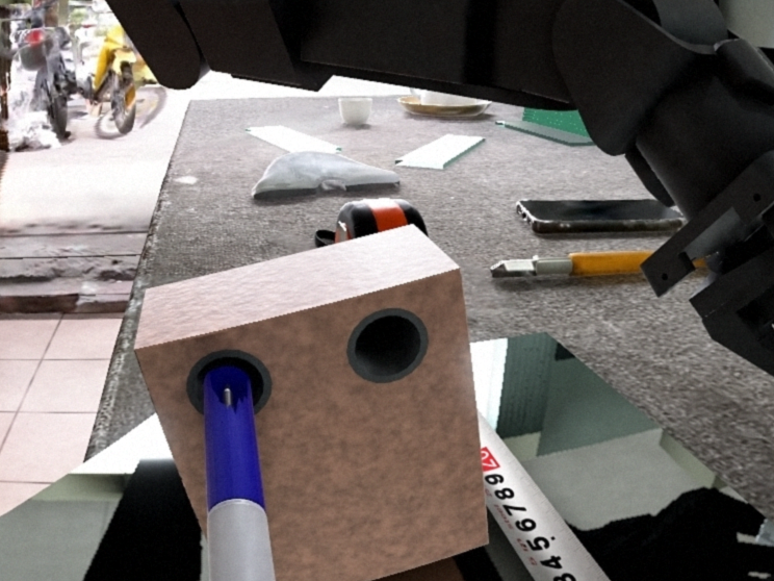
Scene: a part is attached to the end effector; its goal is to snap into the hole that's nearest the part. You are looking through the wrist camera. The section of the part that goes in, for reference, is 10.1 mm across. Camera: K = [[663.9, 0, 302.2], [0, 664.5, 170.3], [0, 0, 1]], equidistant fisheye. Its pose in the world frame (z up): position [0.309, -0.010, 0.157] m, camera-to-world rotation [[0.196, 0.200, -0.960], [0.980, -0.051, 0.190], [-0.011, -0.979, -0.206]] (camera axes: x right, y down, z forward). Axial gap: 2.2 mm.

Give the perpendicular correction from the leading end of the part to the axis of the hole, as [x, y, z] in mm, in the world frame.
[0.0, 0.5, -2.3]
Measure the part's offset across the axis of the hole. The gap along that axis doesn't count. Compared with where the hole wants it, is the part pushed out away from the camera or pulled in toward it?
Pulled in
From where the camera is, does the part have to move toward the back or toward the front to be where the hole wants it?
back
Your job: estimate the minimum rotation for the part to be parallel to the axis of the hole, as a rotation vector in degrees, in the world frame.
[0, -8, 1]
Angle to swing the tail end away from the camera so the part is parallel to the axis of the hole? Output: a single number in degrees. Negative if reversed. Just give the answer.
-8.4
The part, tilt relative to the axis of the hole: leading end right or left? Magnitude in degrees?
right, 0.7 degrees
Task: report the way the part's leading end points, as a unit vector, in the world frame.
[-0.99, 0.06, 0.15]
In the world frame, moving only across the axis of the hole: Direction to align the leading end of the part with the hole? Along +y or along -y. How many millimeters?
+y, 0.5 mm
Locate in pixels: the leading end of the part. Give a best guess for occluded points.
x=226, y=383
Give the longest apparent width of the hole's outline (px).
70 px
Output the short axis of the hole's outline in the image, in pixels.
59 px
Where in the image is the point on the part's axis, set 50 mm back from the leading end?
x=241, y=568
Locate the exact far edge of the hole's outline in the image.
x=231, y=415
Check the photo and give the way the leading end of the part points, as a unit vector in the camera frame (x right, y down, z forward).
[-0.14, -0.34, 0.93]
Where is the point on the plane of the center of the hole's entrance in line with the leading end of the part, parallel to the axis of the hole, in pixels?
x=226, y=378
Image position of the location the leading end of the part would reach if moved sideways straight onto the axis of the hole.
x=229, y=392
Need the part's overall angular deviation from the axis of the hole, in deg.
8.4 degrees
